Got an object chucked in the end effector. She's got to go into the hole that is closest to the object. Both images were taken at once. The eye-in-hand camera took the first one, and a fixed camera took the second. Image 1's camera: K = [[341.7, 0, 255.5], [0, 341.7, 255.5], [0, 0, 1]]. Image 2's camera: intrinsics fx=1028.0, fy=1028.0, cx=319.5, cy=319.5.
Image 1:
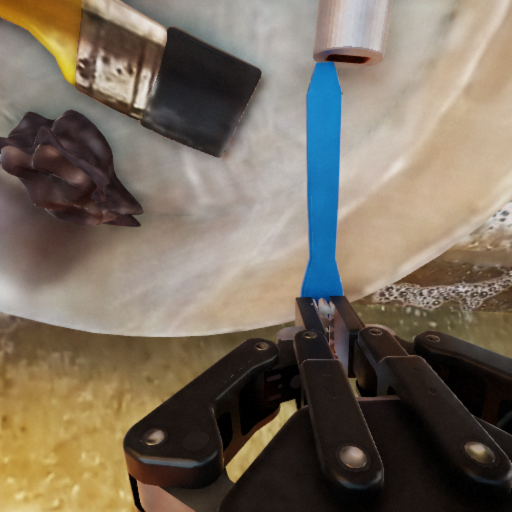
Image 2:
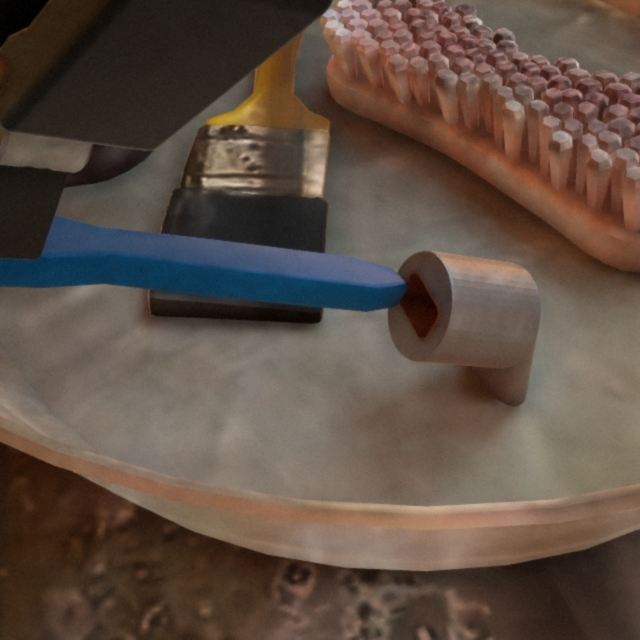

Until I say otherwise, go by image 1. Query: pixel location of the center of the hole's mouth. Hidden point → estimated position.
(347, 59)
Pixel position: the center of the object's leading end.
(324, 64)
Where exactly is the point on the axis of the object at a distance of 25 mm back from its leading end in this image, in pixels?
(323, 123)
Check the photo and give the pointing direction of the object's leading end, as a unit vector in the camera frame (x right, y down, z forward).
[-0.03, -0.98, -0.21]
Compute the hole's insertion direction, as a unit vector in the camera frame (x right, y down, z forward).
[0.07, -0.96, -0.28]
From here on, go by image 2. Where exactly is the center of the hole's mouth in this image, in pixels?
(418, 305)
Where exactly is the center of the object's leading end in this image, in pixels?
(395, 288)
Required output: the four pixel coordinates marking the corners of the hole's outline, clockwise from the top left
(415, 269), (440, 313), (421, 342), (397, 298)
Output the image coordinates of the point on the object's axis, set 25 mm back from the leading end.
(323, 280)
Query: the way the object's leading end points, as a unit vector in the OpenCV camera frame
[0.79, 0.07, 0.60]
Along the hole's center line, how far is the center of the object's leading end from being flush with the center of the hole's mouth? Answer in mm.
2.1 mm
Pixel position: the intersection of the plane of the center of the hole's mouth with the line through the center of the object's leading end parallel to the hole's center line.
(401, 289)
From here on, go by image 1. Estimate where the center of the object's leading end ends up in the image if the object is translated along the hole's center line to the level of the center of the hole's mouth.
(324, 58)
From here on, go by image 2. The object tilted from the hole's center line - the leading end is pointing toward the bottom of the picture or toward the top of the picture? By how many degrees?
Up, 1°
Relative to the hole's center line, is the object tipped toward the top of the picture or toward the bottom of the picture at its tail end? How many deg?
Down, 1°
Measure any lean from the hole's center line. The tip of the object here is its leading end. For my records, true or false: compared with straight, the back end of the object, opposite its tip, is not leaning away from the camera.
True
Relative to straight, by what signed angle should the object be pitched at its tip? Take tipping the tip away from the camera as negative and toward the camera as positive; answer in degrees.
+7°
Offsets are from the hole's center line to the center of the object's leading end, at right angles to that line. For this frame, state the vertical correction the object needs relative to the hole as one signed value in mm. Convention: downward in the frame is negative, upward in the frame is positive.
-4.0 mm
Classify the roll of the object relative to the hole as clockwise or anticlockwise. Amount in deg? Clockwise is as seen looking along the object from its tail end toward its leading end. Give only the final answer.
Anticlockwise, 7°
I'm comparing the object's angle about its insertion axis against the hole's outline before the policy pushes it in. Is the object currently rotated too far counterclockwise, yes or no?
Yes.
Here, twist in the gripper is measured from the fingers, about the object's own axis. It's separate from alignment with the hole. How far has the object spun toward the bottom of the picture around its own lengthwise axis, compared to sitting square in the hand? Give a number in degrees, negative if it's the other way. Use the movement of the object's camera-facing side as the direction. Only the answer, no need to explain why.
-7
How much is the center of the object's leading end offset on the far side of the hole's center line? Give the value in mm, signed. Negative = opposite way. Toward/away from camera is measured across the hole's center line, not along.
+8.9
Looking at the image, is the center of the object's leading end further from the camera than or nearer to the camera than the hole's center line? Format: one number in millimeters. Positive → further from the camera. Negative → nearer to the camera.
+8.9
